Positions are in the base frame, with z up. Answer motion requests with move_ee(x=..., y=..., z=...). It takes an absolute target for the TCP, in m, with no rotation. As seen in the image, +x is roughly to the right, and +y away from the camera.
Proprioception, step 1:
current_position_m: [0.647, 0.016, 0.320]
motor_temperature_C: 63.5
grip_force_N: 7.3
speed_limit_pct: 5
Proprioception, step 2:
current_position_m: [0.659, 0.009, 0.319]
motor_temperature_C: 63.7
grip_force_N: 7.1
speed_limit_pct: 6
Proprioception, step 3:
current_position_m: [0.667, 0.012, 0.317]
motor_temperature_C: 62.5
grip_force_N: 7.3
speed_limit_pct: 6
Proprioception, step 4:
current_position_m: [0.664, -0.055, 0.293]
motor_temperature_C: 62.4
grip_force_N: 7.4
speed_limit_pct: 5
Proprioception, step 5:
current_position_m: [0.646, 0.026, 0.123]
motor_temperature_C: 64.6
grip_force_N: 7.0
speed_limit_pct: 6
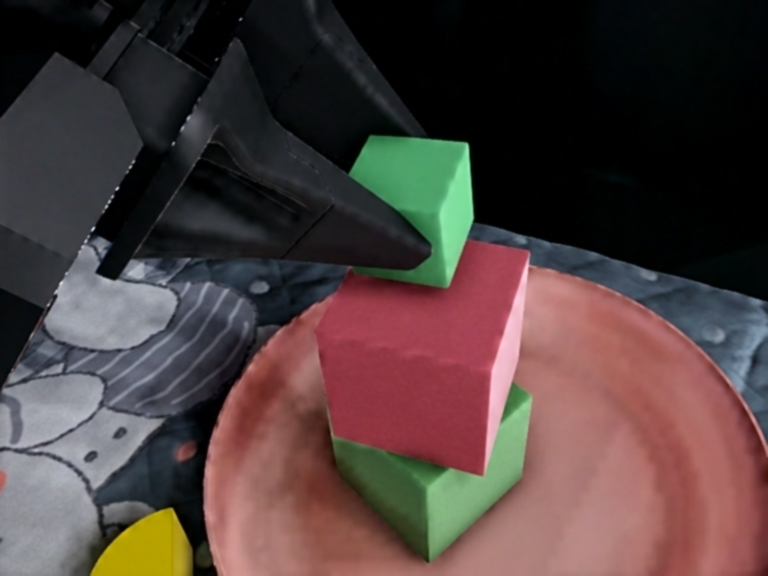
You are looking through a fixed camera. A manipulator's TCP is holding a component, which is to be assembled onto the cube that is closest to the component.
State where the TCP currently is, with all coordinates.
[0.646, 0.026, 0.123]
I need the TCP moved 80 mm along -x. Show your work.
Now at [0.646, 0.026, 0.123]
Move by [-0.080, 0.000, 0.000]
x: 0.646 - 0.080 = 0.566
y: 0.026 + 0.000 = 0.026
z: 0.123 + 0.000 = 0.123
So: move_ee(x=0.566, y=0.026, z=0.123)
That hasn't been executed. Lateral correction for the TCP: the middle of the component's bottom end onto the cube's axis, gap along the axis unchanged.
move_ee(x=0.651, y=0.014, z=0.123)
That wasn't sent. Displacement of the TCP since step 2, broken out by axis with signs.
[-0.013, 0.017, -0.196]
